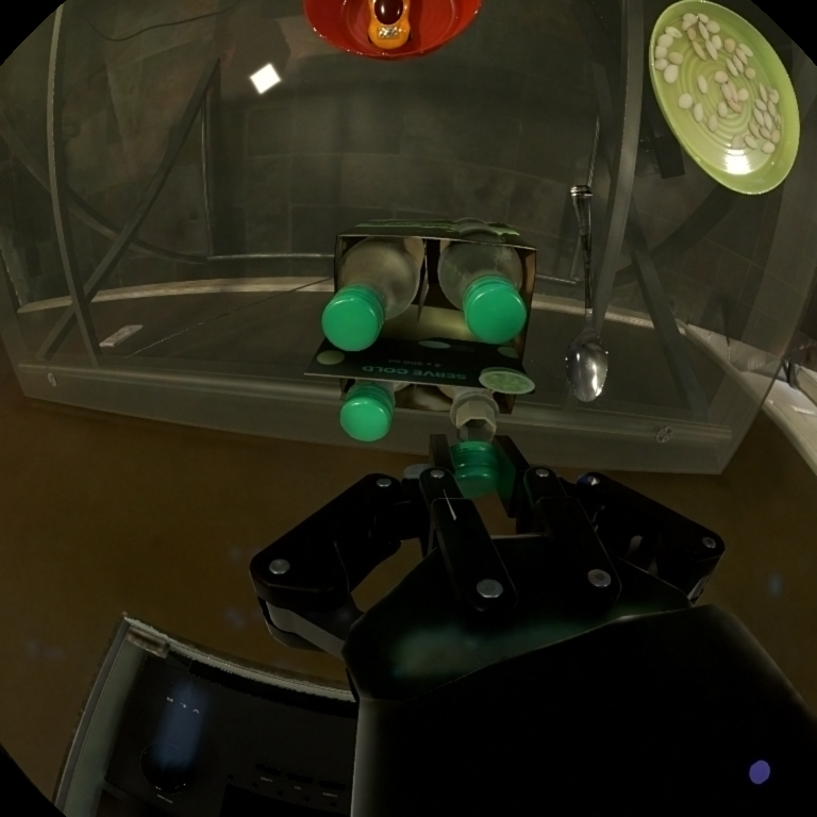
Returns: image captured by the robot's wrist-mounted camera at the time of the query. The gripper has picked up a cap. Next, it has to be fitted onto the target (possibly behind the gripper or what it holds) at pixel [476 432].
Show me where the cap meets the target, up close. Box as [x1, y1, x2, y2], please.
[410, 400, 540, 530]
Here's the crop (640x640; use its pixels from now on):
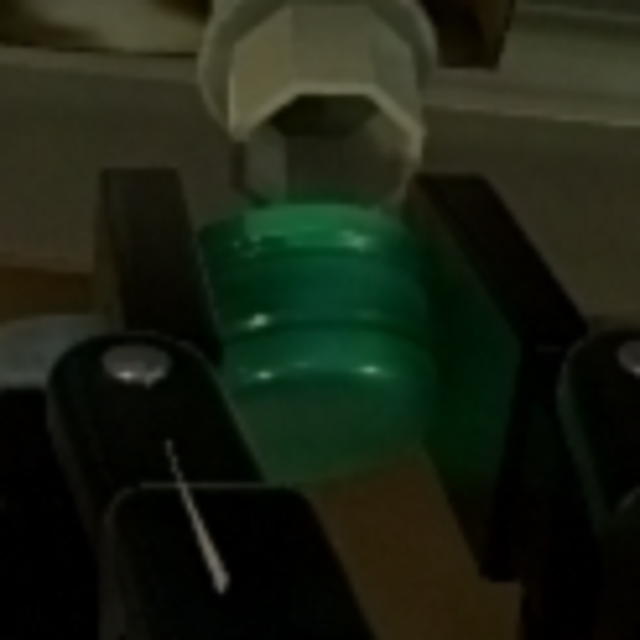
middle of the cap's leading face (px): [288, 267]
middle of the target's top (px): [326, 159]
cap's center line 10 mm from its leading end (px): [297, 364]
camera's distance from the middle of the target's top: 18.2 cm
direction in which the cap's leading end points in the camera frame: [0.00, -0.81, 0.58]
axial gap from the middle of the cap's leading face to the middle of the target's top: 15.7 mm
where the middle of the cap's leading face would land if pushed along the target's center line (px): [282, 160]
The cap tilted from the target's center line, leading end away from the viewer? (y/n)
no
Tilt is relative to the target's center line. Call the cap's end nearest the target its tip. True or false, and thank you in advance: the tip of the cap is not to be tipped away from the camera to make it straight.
False
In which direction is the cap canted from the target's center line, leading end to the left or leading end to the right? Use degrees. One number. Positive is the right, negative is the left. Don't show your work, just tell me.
-2
